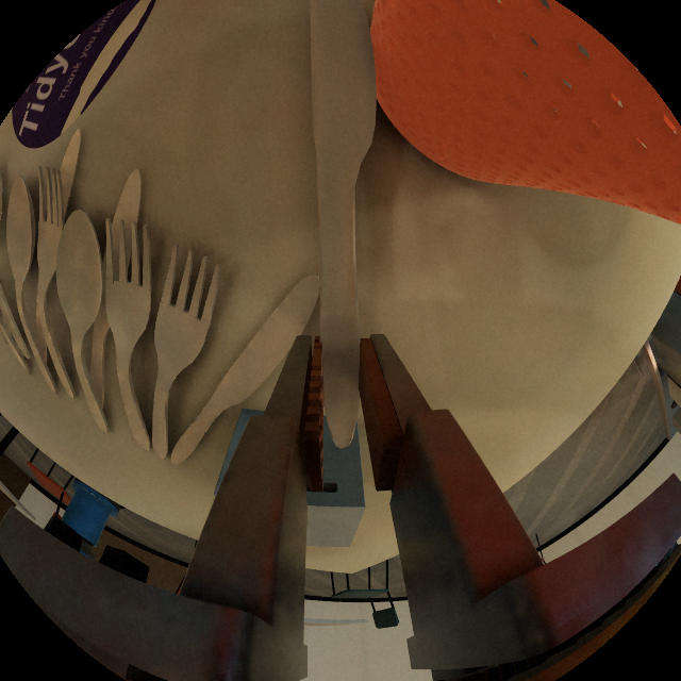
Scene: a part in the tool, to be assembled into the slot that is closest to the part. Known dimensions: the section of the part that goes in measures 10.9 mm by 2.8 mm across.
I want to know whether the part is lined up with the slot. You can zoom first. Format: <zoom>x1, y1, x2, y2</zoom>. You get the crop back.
<zoom>240, 330, 410, 500</zoom>
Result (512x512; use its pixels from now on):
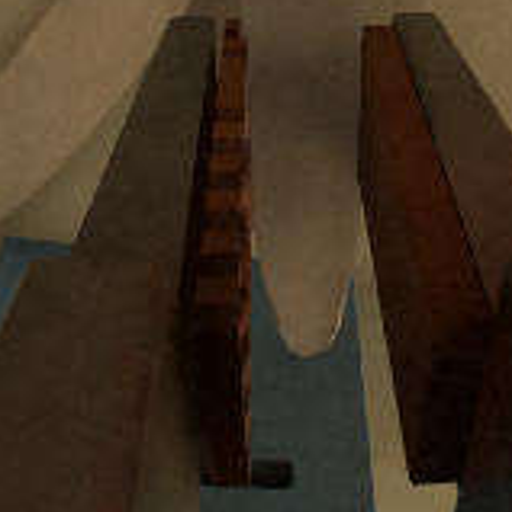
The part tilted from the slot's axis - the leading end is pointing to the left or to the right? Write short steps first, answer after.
Leading end at (309, 349)
30 mm back along its center line: (302, 114)
If it were straight, that would be at (343, 132)
The difference has a component of 42.6 px to the left
At about 11.32 px/mm, that's 42.6 / 11.32 = 3.8 mm
Its rear end leans asin(3.8 / 30) = 7° that way, so its leading end points to the right
Answer: Right
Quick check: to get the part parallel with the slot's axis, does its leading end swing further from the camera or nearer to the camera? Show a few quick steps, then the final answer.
If it were straight, the part would be seen about 40° from end-on
It's seen about 44° from end-on
Its rear end leans 44 - 40 = 4° further from the camera, so its leading end points nearer to the camera
Answer: Further
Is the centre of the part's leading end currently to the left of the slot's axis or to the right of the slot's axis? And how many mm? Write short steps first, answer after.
Leading end at (309, 349), slot at (244, 473)
Gap along the axis ≈ 23.2 mm
Pushed straight in, it lands at (291, 458)
Its miss has a component of 44.7 px to the right
Scale that way ≈ 7.86 px/mm
Offset = 44.7 / 7.86 = 5.7 mm
Answer: 5.7 mm right
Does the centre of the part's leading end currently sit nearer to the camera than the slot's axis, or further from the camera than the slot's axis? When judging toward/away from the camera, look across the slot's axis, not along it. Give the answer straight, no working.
Further
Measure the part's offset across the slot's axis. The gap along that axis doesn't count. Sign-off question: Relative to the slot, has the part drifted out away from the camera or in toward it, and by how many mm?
Out away from the camera, 3.2 mm
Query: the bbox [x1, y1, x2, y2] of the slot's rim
[193, 456, 293, 489]
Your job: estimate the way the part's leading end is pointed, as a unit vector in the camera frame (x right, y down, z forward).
[0.02, 0.92, 0.40]
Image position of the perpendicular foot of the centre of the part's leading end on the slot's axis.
(254, 365)
